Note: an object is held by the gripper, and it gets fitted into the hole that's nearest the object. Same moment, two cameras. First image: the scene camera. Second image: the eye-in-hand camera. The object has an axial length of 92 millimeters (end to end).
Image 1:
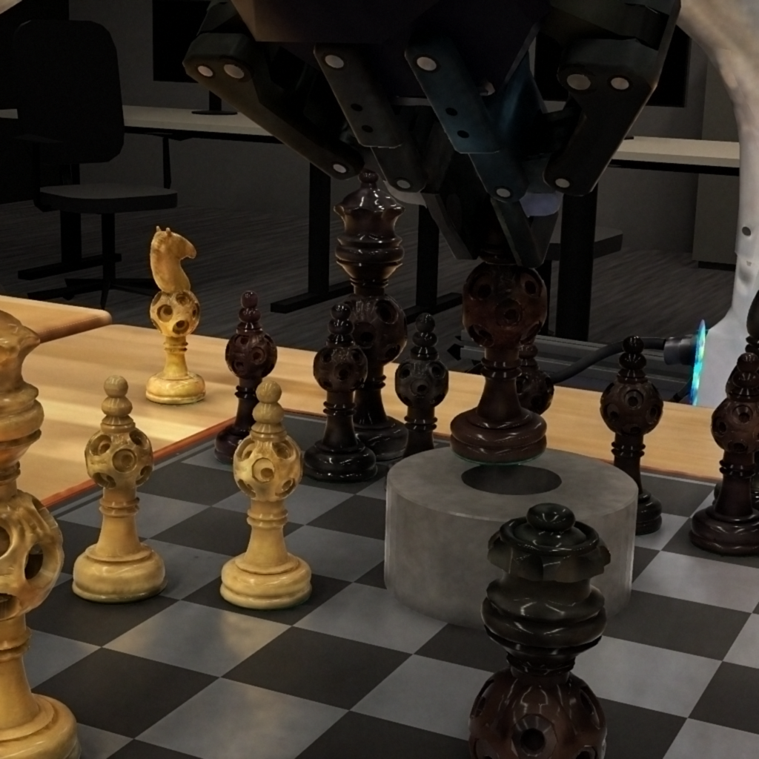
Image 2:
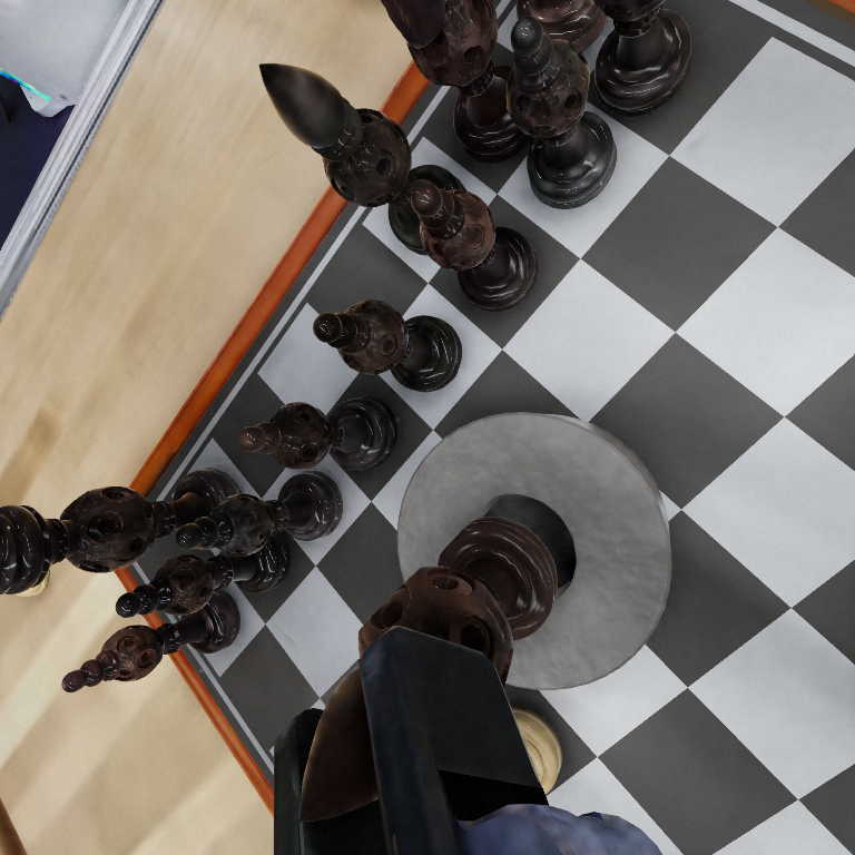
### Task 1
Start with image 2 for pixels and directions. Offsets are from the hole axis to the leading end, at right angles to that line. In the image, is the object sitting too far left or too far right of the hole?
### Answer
Left
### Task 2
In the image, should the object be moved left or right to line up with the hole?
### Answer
Right
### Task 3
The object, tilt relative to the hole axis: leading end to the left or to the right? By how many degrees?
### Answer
Left, 2°
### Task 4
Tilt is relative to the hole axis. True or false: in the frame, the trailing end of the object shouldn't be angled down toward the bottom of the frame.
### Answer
True
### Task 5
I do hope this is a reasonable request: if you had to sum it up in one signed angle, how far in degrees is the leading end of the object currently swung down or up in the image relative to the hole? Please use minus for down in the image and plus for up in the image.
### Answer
+2°
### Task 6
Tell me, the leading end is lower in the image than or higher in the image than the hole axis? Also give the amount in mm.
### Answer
Lower, 4 mm
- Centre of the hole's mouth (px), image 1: (511, 478)
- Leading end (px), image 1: (497, 449)
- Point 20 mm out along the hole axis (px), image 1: (515, 418)
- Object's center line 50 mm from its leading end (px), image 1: (502, 295)
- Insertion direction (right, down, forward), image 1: [-0.03, 0.97, 0.24]
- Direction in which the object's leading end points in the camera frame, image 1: [-0.01, 0.96, 0.28]
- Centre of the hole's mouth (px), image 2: (519, 550)
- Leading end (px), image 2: (501, 572)
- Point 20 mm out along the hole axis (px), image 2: (499, 568)
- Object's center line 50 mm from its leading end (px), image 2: (436, 654)
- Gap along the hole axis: 9 mm
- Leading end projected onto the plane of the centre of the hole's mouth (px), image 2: (510, 564)
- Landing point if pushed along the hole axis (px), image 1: (496, 477)
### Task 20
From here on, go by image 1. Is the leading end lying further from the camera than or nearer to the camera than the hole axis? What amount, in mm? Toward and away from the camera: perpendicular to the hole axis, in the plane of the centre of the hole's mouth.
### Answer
Further, 1 mm
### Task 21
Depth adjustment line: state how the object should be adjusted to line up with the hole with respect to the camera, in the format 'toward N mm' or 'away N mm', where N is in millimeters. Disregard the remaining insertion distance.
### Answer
toward 1 mm
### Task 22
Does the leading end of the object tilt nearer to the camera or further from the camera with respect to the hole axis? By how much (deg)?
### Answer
Further, 3°
